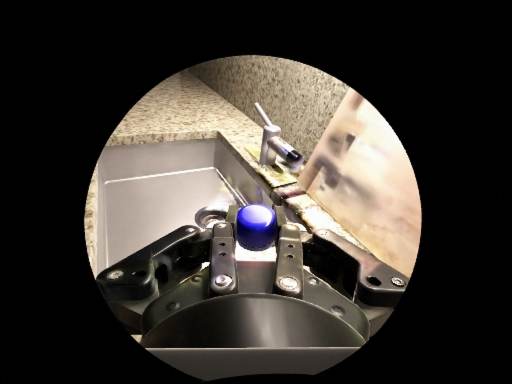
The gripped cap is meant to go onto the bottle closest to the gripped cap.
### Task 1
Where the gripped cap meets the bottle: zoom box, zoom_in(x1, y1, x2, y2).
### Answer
zoom_in(220, 180, 320, 280)
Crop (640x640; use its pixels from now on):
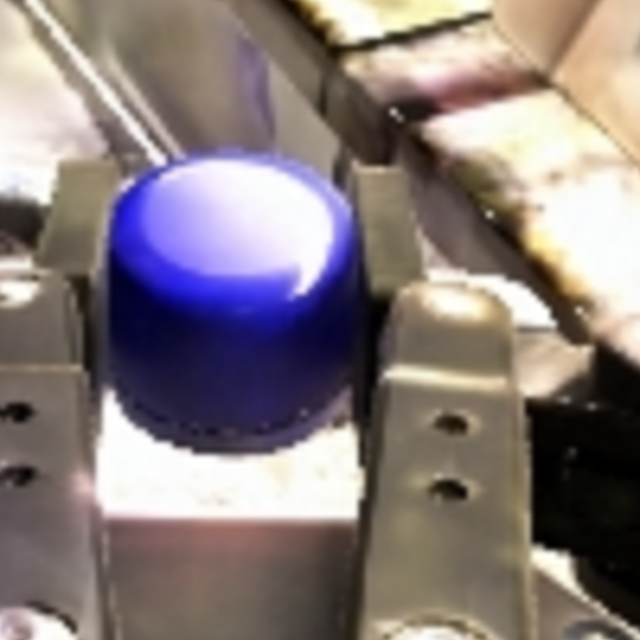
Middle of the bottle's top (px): [204, 453]
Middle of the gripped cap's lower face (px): [231, 365]
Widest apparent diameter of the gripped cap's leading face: 249 px
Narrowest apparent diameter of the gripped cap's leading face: 178 px
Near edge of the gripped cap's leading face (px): [215, 460]
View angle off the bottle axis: 42°
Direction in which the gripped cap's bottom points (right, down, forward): [0.01, 0.83, 0.56]
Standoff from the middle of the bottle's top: 11.5 mm
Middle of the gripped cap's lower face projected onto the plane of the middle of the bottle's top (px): [220, 429]
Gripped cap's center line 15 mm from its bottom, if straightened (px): [247, 275]
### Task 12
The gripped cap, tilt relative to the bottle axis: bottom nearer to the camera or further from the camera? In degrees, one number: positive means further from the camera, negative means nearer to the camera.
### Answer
0
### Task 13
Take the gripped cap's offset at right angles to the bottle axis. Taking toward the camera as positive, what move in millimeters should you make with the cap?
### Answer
4.4 mm
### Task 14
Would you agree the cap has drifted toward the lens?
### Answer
No
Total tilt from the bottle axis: 8°
